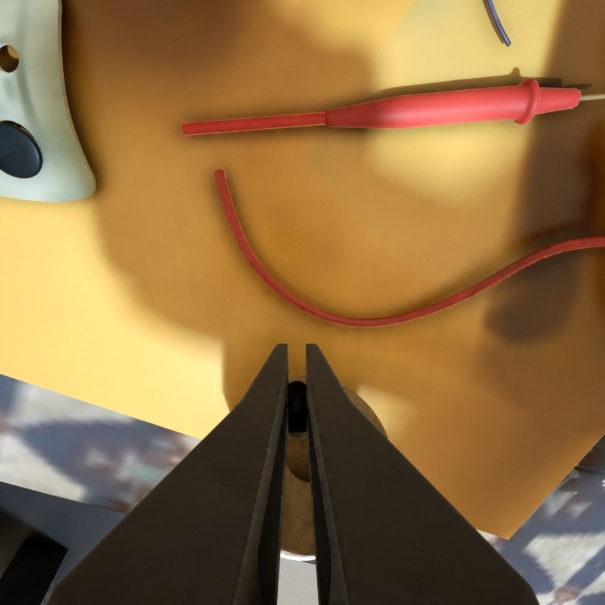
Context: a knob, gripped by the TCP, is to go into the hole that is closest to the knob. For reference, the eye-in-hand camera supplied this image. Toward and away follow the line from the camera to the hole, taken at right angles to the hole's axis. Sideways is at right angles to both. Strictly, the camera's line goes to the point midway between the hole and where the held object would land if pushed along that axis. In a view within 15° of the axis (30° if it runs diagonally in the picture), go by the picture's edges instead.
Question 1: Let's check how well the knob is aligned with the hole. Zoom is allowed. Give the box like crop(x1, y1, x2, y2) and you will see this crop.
crop(200, 380, 370, 550)
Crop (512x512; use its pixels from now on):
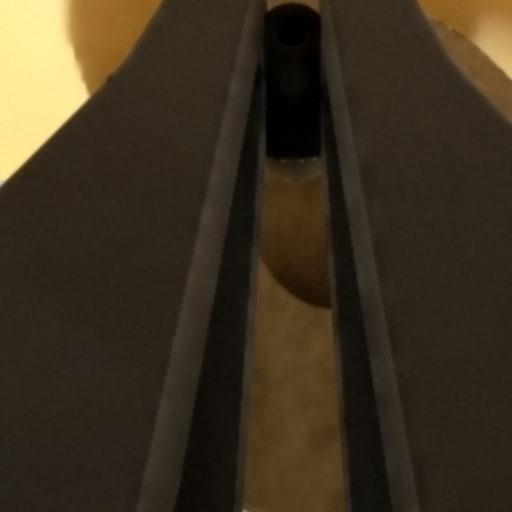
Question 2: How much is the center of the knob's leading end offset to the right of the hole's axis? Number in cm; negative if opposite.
-0.82
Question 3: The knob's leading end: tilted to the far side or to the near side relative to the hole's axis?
near side
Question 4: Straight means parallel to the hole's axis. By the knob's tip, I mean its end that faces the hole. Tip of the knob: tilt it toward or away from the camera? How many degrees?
Away, 1.8°
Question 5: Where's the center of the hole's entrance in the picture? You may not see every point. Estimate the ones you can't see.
(335, 220)
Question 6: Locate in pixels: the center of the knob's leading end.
(295, 136)
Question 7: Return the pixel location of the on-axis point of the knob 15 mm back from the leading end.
(292, 63)
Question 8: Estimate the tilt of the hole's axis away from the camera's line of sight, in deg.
18.8
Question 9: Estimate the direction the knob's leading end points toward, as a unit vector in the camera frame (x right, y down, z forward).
[0.01, 0.70, 0.72]
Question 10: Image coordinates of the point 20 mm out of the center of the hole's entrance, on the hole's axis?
(368, 166)
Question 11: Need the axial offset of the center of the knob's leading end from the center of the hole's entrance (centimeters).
2.27
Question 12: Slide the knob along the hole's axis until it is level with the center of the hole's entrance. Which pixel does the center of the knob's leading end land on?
(266, 201)
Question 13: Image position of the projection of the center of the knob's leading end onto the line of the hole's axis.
(373, 158)
